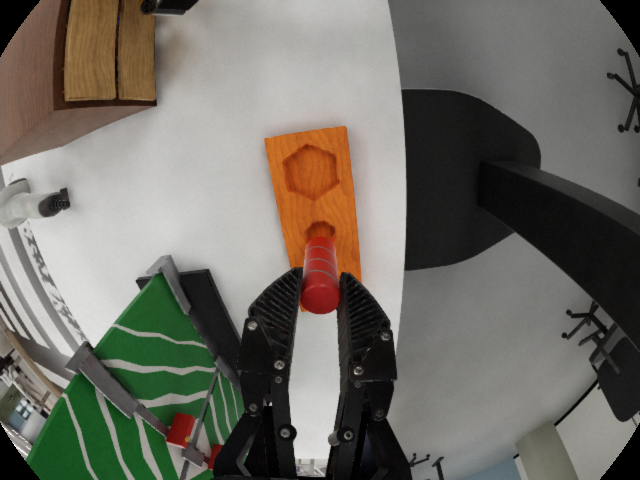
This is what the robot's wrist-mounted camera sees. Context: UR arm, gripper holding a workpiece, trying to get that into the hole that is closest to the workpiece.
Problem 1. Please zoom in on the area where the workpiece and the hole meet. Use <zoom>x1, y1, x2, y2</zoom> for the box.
<zoom>240, 190, 360, 310</zoom>
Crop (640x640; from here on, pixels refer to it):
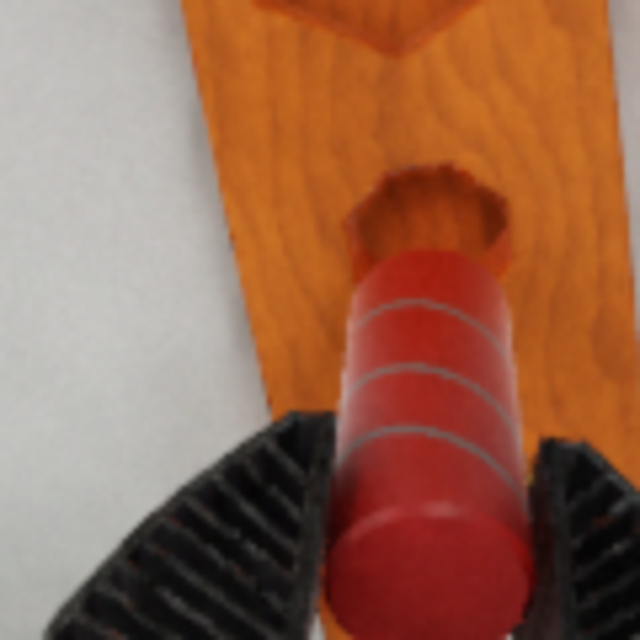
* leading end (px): [429, 316]
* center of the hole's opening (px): [430, 242]
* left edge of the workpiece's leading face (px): [350, 315]
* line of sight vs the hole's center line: 24.3°
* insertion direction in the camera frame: [0.01, -0.43, 0.90]
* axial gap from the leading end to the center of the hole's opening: 21 mm
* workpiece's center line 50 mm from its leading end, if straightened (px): [426, 508]
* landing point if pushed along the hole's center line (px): [430, 257]
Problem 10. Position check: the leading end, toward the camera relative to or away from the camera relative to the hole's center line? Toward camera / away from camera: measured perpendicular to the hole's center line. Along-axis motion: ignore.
away
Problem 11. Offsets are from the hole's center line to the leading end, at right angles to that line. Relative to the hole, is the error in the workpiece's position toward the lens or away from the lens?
Away from the lens
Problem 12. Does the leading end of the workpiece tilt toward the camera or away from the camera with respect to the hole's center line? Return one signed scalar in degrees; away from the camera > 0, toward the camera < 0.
-1.4
